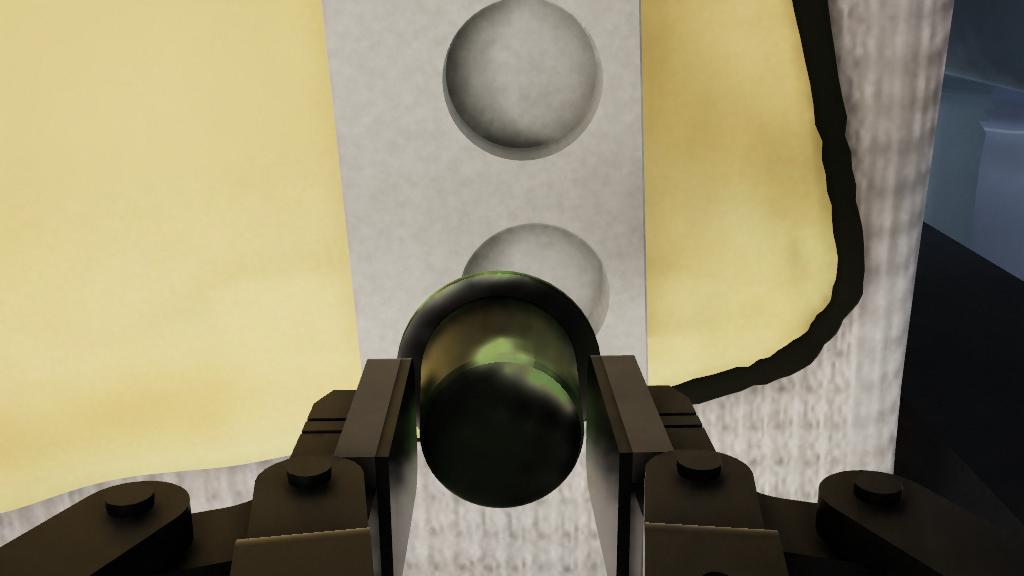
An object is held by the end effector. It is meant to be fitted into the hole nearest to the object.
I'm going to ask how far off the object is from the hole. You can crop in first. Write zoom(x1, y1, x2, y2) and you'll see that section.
zoom(250, 0, 760, 510)
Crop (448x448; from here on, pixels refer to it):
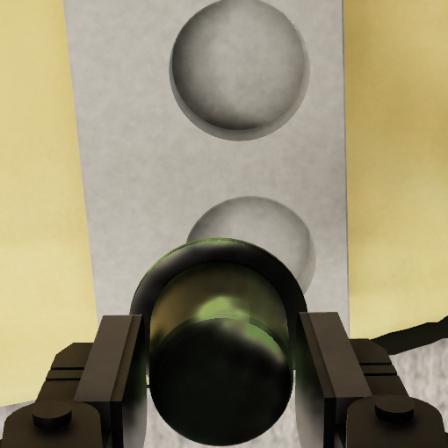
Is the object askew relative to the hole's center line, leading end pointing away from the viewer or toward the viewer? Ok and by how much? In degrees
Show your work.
Leading end at (218, 323)
20 mm back along its center line: (220, 364)
If it were straight, that would be at (219, 366)
The difference has a component of 2.4 px toward the viewer
At about 5.38 px/mm, that's 2.4 / 5.38 = 0.4 mm
Its rear end leans asin(0.4 / 20) = 1° that way, so its leading end points away from the viewer
So: 1° away
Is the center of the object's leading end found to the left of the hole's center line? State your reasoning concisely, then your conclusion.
Leading end at (218, 323), hole at (249, 260)
Gap along the axis ≈ 75.6 mm
Pushed straight in, it lands at (217, 219)
Its miss has a component of 29.1 px to the left
Scale that way ≈ 3.66 px/mm
Offset = 29.1 / 3.66 = 8.0 mm
So: yes
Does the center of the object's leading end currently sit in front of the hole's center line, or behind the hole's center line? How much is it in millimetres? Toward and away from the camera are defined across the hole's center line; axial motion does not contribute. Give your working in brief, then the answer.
Leading end at (218, 323), hole at (249, 260)
Gap along the axis ≈ 75.6 mm
Pushed straight in, it lands at (217, 219)
Its miss has a component of 42.8 px toward the viewer
Scale that way ≈ 3.51 px/mm
Offset = 42.8 / 3.51 = 12.2 mm
So: 12.2 mm in front
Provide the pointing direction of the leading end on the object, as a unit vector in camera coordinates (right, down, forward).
[-0.03, -0.27, 0.96]
